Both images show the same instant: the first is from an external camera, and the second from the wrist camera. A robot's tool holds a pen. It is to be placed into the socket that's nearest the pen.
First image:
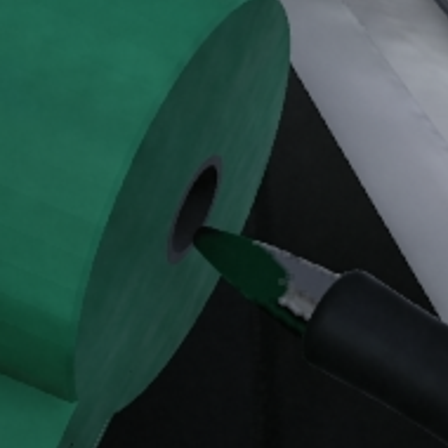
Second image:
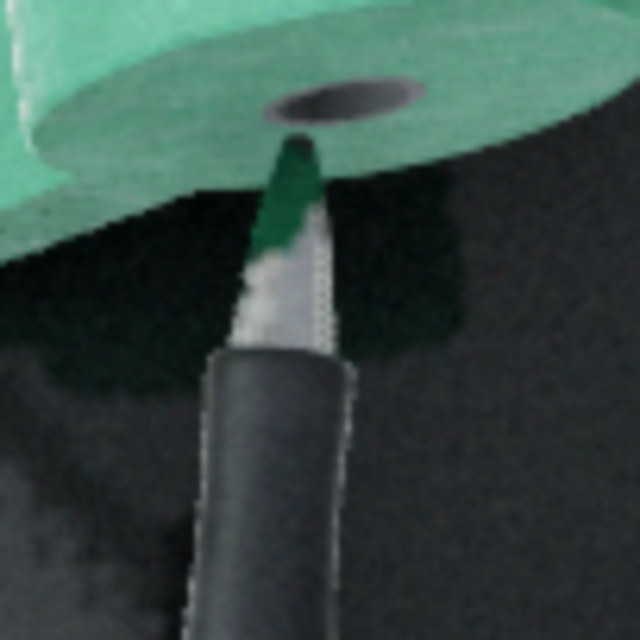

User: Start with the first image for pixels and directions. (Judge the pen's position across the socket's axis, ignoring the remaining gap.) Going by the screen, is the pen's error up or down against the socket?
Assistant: The error is down on the screen.
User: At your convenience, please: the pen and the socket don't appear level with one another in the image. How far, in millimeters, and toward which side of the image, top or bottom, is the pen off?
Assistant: Toward the bottom, 2.6 mm
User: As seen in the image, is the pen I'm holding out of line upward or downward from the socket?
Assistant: downward
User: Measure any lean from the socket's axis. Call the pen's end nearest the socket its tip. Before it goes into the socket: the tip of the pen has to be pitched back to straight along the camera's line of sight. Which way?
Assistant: Toward the lens
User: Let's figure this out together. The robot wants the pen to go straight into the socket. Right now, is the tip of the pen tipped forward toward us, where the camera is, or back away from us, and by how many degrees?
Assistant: Back away from us, 11 degrees.
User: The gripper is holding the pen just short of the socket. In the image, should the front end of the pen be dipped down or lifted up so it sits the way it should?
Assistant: down
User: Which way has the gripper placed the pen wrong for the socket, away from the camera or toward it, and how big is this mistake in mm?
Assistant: Toward the camera, 3.2 mm.
